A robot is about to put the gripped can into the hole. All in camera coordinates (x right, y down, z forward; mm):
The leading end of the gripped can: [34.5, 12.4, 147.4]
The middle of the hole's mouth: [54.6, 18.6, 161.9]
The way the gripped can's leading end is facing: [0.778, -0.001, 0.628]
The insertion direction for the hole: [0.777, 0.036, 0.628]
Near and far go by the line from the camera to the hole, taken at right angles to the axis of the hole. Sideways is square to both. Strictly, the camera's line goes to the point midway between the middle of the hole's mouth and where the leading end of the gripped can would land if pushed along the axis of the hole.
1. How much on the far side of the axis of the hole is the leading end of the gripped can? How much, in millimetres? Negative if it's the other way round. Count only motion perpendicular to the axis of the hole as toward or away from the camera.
1
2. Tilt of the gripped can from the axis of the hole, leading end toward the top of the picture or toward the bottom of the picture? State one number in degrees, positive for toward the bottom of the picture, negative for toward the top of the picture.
-2
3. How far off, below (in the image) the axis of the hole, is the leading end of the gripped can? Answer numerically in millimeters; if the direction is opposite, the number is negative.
-5
